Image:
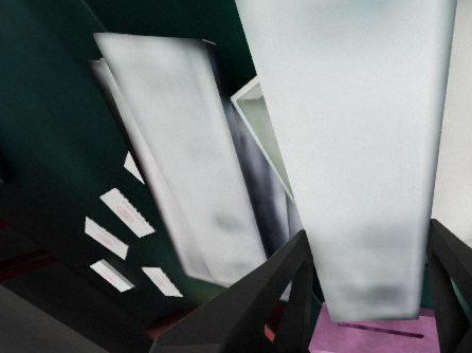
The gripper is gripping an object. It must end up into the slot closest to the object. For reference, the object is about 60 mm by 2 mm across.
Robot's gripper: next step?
Swing the object's rear end 13 degrees closer to the camera, pivoting on its leading end. Twist it 10 degrees clockwise, as seen from its rear end. Shift the object 3.3 mm right and 5.1 mm closer to the camera. Then guide it straight in.
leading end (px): [374, 319]
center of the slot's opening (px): [380, 330]
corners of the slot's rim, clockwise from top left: [338, 321], [424, 334], [423, 339], [337, 325]
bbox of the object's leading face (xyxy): [331, 317, 418, 321]
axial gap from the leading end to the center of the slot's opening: 6.7 mm
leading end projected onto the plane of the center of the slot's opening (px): [375, 323]
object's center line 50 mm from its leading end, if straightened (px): [372, 278]
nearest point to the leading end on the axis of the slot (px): [380, 326]
